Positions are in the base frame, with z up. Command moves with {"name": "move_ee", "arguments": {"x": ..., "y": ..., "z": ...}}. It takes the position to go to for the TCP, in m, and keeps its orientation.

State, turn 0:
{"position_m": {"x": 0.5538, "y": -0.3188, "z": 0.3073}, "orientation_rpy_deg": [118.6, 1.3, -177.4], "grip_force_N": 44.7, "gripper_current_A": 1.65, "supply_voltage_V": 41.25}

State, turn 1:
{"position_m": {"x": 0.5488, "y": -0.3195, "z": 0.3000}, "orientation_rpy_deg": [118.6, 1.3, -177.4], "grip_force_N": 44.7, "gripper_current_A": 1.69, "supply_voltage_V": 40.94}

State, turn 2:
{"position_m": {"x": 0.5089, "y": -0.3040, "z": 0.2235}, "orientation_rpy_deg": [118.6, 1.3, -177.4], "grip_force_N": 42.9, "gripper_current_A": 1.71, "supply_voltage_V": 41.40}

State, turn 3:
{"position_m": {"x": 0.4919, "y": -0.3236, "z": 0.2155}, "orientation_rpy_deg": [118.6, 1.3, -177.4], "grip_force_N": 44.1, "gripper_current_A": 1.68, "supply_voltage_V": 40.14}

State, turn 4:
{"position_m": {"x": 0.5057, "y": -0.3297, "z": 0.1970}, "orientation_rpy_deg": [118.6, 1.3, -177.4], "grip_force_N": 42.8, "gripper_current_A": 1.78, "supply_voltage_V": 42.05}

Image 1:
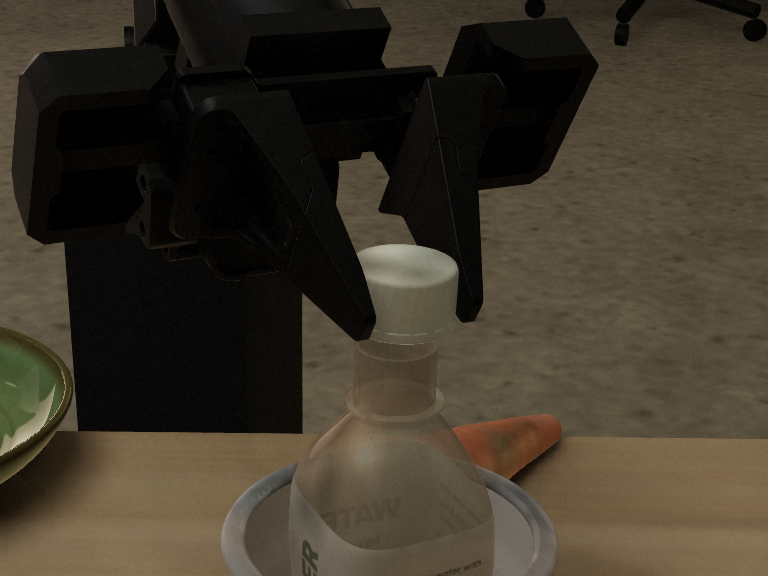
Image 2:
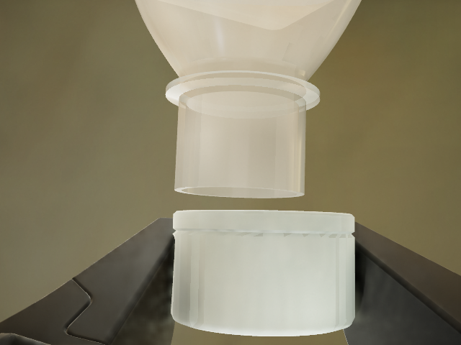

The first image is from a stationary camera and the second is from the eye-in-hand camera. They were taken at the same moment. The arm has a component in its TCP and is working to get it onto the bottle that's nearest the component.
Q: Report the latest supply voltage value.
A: 42.05 V
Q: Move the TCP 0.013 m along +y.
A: {"name": "move_ee", "arguments": {"x": 0.5057, "y": -0.3167, "z": 0.1970}}
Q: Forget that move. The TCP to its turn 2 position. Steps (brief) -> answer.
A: Now at {"x": 0.5057, "y": -0.3297, "z": 0.1970}
Move by {"x": 0.0032, "y": 0.0257, "z": 0.0265}
x: 0.5057 + 0.0032 = 0.5089
y: -0.3297 + 0.0257 = -0.3040
z: 0.1970 + 0.0265 = 0.2235
Answer: {"name": "move_ee", "arguments": {"x": 0.5089, "y": -0.3040, "z": 0.2235}}
